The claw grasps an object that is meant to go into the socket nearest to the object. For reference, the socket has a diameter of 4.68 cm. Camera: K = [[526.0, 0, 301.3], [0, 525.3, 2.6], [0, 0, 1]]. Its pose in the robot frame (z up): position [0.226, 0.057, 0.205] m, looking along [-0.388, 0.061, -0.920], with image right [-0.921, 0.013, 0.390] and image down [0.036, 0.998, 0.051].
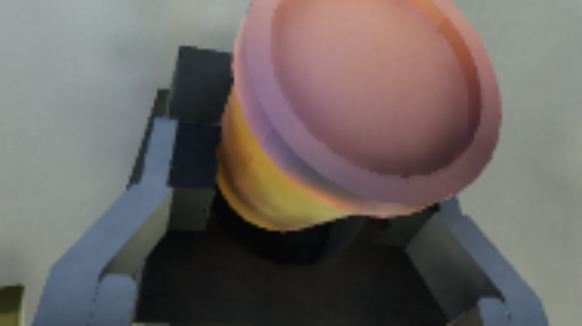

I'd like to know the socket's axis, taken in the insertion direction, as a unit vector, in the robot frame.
[0.00, 0.62, -0.79]

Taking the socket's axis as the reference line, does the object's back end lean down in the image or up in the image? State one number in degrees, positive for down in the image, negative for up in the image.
1

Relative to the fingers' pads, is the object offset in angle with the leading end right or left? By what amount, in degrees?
left, 7 deg

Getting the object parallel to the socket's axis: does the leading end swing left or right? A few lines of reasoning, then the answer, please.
Leading end at [280, 158]
50 mm back along its center line: [369, 68]
If it were straight, that would be at [353, 60]
The difference has a component of 15.3 px right
At about 5.21 px/mm, that's 15.3 / 5.21 = 2.9 mm
Its back end leans asin(2.9 / 50) = 3° that way, so its leading end points left
Final answer: right

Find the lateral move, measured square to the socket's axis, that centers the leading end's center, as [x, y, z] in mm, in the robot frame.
[-5.1, 0.8, 0.6]

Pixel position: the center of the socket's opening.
[291, 168]

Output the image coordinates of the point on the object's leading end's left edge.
[212, 149]

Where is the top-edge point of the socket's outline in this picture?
[292, 89]

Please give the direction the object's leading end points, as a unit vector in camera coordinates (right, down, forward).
[-0.35, 0.55, 0.76]

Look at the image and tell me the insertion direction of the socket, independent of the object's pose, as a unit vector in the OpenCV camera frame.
[-0.30, 0.58, 0.76]

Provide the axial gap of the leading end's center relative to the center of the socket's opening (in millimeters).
7.2 mm

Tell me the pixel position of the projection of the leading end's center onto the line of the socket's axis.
[299, 159]

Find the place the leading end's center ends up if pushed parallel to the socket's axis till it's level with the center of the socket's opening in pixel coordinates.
[272, 168]
